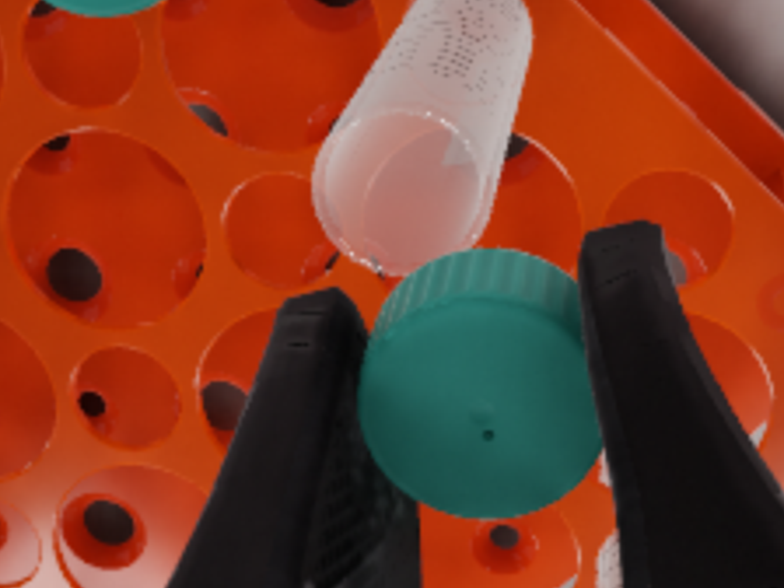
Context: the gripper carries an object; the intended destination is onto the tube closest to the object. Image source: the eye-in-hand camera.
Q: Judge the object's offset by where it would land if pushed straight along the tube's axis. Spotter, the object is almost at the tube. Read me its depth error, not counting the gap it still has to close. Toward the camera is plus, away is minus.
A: -9.5 mm
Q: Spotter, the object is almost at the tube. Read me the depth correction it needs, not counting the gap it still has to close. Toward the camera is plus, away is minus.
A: +9.5 mm
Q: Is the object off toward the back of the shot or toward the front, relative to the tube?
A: Toward the back
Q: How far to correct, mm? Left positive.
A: 12.1 mm
